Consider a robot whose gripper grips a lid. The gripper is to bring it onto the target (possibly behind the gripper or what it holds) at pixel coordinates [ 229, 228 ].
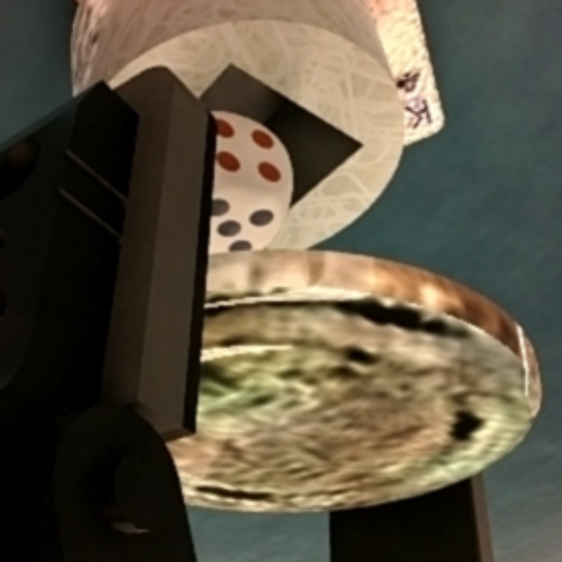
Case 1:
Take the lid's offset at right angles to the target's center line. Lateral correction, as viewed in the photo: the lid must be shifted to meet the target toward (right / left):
Left
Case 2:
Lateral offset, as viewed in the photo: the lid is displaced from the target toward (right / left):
Right
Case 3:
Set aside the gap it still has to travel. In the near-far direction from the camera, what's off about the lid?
It's too near the camera.
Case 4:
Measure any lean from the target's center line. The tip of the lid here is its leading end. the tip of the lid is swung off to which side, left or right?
right
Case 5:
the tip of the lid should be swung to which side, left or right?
left
